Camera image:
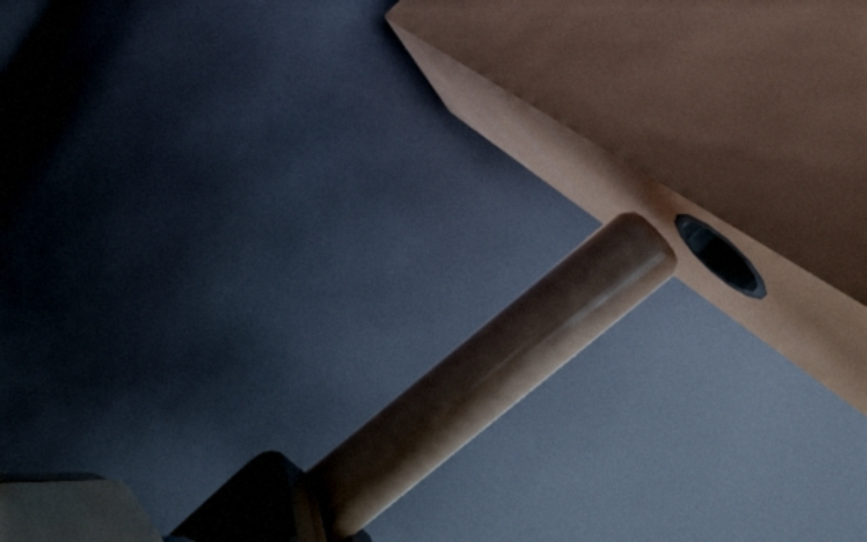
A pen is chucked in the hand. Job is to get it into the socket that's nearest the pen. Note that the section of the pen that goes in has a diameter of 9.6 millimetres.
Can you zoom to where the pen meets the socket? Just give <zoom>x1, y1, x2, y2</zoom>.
<zoom>460, 30, 860, 430</zoom>
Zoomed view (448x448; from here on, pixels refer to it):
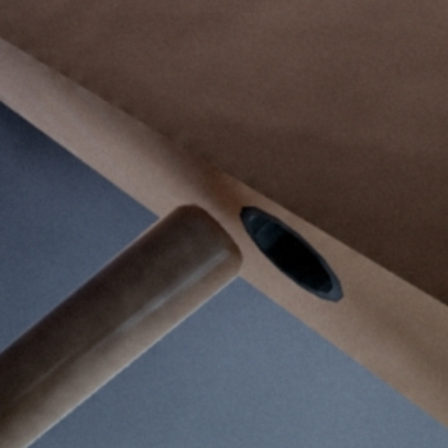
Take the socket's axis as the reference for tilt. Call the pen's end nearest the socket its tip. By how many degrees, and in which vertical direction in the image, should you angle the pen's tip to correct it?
3° up
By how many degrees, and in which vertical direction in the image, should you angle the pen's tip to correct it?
3° up
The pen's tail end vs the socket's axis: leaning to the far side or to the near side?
Far side
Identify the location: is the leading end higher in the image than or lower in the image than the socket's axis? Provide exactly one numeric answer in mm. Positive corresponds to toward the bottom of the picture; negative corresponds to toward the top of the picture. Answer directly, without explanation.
-6
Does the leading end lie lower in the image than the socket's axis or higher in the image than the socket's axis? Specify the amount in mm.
Higher, 6 mm
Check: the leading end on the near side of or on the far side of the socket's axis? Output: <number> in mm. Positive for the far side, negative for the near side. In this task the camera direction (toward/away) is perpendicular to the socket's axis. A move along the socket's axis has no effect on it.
1
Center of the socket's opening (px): [289, 254]
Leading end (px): [216, 232]
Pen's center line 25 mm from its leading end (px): [30, 384]
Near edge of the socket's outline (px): [304, 244]
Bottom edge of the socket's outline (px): [329, 292]
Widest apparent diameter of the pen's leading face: 93 px
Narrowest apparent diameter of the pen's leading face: 20 px
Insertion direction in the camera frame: [0.74, -0.67, -0.02]
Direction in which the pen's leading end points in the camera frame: [0.76, -0.64, -0.07]
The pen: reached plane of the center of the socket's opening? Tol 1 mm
No
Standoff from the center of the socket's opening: 3 mm
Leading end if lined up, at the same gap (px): [264, 275]
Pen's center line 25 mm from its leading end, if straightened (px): [36, 394]
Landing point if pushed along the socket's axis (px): [239, 211]
